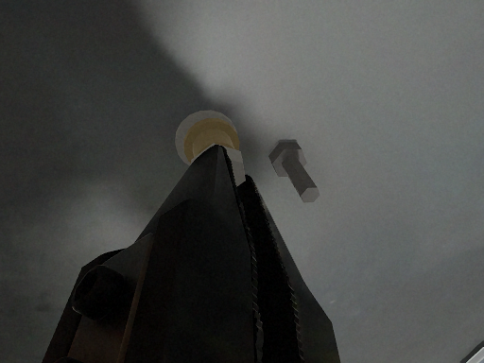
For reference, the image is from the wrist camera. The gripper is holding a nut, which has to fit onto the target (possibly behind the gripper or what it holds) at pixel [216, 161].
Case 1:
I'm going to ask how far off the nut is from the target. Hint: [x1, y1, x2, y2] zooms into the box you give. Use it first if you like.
[160, 110, 260, 210]
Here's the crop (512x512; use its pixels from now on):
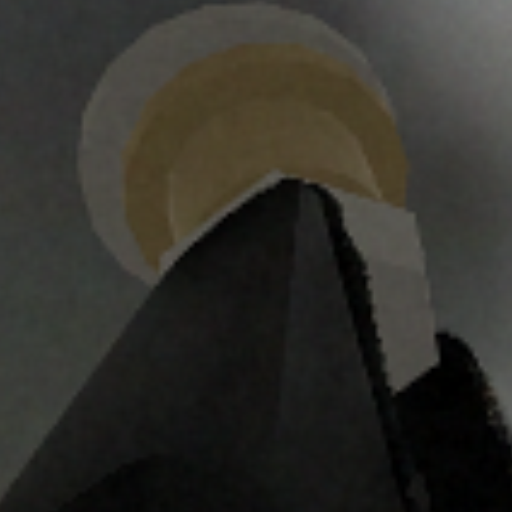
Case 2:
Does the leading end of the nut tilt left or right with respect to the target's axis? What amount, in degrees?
right, 8°
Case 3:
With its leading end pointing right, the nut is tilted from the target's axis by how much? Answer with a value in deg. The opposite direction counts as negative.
8
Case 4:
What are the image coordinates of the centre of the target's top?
(292, 263)
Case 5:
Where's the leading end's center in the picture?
(301, 295)
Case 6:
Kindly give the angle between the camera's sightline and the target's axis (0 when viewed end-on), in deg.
32°
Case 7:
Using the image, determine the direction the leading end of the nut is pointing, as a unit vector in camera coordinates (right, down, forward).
[-0.08, -0.57, 0.82]
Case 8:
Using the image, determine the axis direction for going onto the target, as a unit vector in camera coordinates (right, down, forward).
[-0.22, -0.55, 0.81]
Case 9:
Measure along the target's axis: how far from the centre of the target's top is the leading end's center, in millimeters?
2.1 mm
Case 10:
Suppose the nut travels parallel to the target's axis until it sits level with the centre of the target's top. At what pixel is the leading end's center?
(293, 271)
